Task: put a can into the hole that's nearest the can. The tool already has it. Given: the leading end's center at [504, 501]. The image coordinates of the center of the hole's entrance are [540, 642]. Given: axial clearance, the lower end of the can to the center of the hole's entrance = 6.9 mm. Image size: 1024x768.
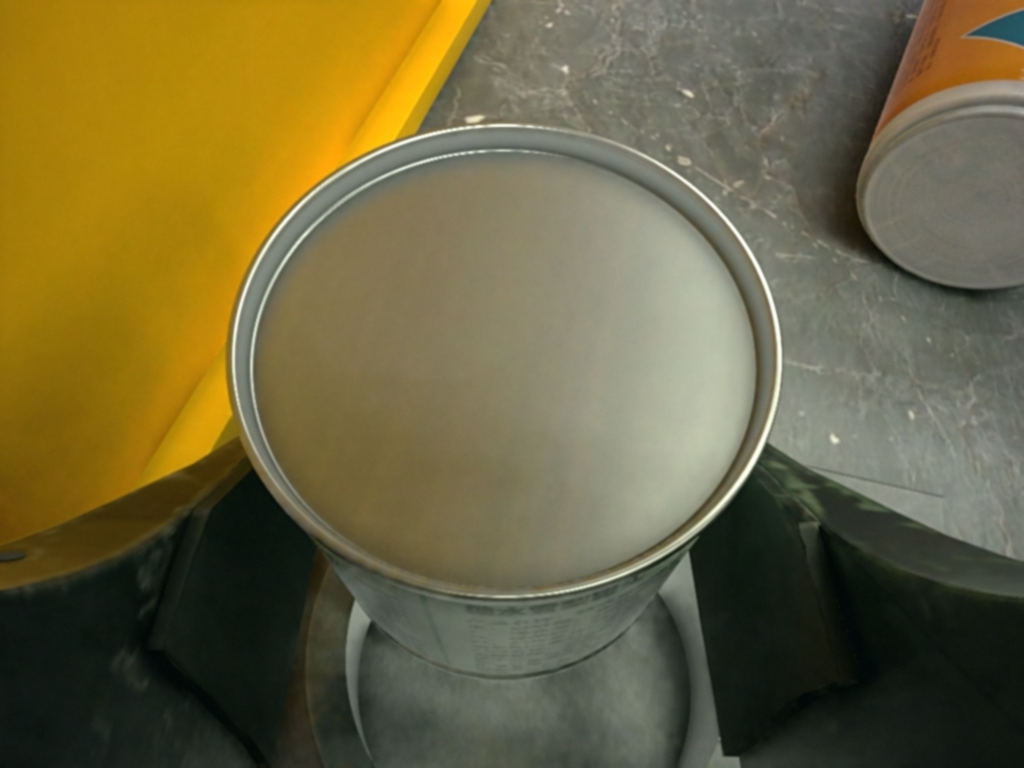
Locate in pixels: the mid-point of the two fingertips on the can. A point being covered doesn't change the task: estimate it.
[506, 395]
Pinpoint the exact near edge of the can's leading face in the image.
[451, 673]
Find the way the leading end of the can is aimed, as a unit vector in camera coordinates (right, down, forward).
[-0.01, 0.47, 0.88]
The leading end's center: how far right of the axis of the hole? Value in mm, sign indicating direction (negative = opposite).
-13.9
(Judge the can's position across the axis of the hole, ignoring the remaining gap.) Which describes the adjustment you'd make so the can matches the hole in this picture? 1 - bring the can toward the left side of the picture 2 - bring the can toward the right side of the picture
2
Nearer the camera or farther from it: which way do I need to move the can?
Nearer the camera.
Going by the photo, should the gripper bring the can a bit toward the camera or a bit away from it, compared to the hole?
A bit toward the camera, 22.1 mm.
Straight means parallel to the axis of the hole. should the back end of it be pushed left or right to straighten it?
right
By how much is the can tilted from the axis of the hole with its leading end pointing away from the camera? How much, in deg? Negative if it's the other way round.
5
